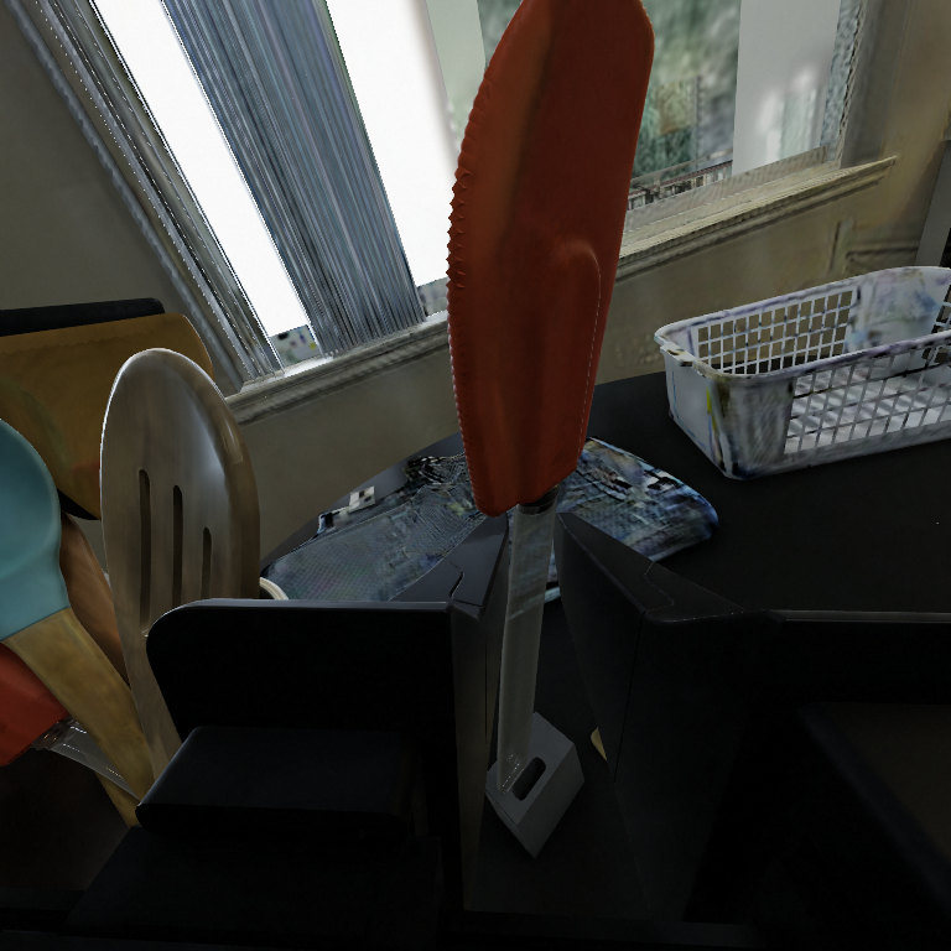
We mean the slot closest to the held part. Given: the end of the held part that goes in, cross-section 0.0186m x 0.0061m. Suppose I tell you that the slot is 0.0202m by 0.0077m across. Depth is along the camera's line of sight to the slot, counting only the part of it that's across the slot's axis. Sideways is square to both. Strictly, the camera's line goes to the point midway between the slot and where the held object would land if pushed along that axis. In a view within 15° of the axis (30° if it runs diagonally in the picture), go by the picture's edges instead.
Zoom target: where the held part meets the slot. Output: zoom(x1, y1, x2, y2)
zoom(450, 690, 580, 820)
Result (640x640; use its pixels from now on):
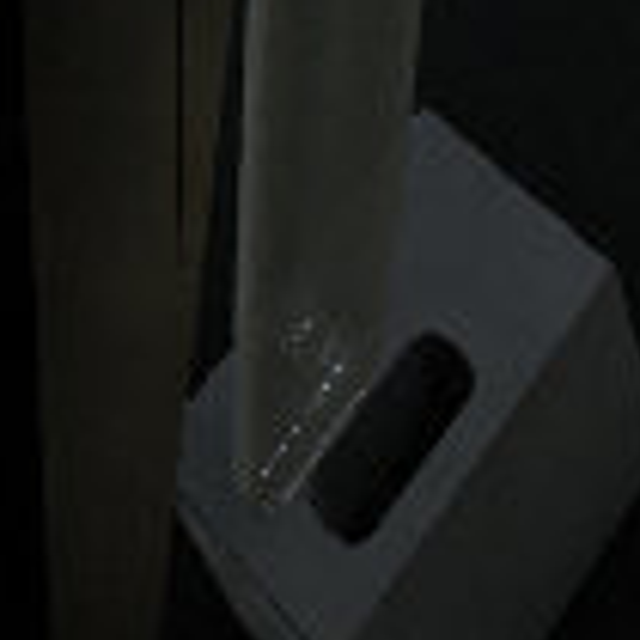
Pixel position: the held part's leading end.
(307,430)
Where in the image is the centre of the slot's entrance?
(392,434)
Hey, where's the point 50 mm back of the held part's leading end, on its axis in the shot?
(327,184)
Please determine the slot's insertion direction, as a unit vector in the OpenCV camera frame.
[0.26, 0.82, 0.51]
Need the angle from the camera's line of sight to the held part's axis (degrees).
19°
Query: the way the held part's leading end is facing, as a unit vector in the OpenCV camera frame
[0.02, 0.83, 0.56]
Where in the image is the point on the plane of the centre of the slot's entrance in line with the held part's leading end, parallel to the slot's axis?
(314,446)
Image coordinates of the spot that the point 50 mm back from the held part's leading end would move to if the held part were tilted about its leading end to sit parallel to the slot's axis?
(182,169)
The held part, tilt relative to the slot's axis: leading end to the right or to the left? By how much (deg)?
left, 12°
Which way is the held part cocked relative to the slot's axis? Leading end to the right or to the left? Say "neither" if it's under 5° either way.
left
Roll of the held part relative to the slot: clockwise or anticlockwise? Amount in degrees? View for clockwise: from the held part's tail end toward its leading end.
anticlockwise, 4°
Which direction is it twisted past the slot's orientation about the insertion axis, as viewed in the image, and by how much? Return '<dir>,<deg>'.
counterclockwise,4
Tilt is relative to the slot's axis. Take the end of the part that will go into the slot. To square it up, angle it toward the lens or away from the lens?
Toward the lens
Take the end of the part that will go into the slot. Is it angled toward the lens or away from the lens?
Away from the lens
